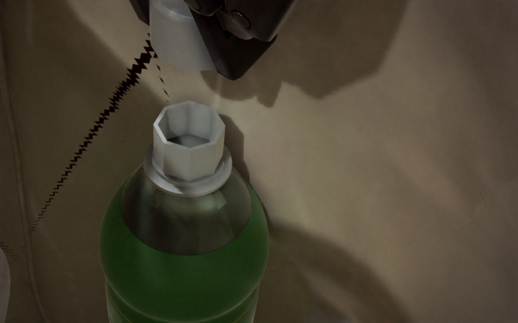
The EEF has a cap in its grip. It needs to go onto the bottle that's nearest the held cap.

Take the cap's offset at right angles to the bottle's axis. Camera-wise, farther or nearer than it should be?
Farther
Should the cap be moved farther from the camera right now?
No
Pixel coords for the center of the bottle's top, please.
(189, 124)
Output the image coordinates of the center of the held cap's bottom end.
(197, 38)
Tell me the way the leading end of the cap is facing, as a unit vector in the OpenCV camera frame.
[-0.10, 0.65, 0.75]
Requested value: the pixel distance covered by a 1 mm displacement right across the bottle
2.9
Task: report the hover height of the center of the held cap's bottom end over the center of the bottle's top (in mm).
34.7 mm
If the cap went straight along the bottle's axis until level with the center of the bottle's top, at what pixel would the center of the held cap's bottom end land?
(194, 116)
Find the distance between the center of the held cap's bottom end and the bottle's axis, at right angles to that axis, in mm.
4.3 mm
